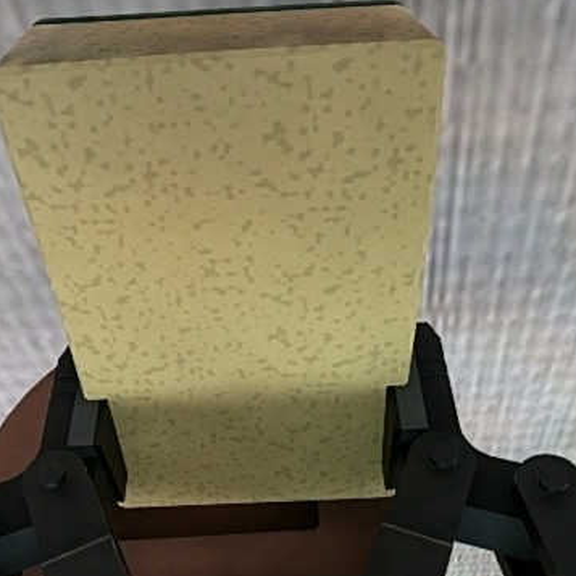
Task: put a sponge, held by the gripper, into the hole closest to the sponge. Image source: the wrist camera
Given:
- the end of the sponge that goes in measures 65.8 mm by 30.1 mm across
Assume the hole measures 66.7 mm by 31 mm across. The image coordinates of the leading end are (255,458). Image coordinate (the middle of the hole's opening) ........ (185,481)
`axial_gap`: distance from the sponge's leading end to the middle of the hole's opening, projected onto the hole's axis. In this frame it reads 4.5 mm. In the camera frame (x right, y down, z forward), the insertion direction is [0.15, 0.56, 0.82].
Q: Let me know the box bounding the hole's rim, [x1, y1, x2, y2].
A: [50, 420, 320, 545]

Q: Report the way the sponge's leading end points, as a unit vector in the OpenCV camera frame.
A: [0.07, 0.72, 0.69]

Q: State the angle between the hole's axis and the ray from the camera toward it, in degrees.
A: 33°

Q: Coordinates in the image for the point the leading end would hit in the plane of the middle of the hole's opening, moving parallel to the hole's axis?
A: (258,467)

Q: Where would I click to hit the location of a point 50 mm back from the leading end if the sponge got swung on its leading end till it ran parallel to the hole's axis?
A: (217,324)

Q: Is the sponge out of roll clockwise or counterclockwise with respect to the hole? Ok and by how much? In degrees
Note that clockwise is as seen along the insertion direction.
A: Counterclockwise, 1°

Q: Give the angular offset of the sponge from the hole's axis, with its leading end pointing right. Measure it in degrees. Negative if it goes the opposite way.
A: -8

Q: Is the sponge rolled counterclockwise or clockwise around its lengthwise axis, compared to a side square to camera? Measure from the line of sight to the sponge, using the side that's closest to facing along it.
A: Clockwise

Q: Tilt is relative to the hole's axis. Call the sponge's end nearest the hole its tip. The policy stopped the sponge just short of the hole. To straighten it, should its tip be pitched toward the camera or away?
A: Its tip should be pitched away from the camera.

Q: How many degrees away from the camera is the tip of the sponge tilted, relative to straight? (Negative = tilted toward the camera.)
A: -10°
